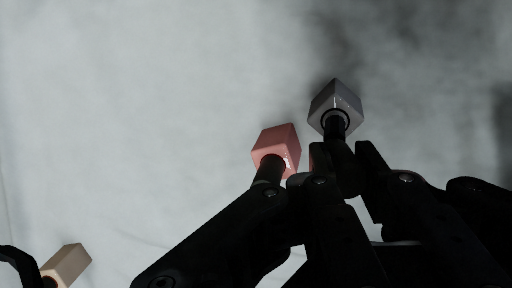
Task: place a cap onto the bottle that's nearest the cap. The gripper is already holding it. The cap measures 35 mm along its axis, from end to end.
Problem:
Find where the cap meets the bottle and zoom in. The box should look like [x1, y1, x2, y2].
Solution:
[270, 100, 380, 210]
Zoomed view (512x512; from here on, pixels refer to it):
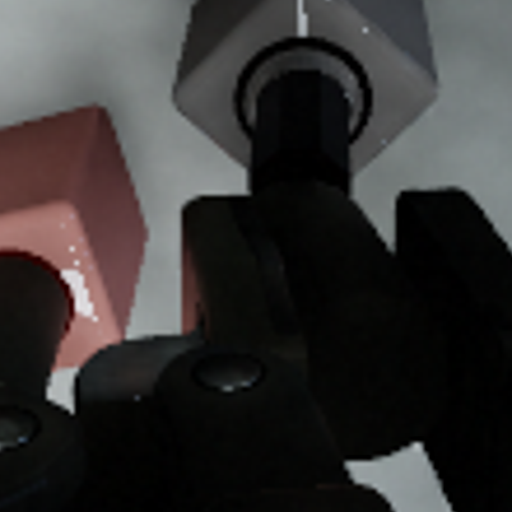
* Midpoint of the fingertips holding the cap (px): [318, 279]
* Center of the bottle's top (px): [299, 196]
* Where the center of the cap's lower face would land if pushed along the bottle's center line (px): [298, 195]
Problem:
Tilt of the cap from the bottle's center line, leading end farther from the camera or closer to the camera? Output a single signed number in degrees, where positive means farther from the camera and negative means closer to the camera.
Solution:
6
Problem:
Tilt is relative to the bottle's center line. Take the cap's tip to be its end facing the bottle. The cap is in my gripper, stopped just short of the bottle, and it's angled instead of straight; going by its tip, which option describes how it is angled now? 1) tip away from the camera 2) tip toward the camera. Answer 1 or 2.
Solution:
1
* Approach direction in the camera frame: [0.21, -0.40, 0.89]
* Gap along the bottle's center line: 15.6 mm
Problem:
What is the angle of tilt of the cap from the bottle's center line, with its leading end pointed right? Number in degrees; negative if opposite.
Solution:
-10
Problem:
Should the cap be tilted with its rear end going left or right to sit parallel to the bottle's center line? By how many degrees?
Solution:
Left, 10°
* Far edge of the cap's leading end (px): [295, 323]
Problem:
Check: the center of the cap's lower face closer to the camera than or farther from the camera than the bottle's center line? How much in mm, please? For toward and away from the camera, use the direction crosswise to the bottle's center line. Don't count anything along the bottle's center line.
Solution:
Closer, 0.1 mm
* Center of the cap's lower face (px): [296, 252]
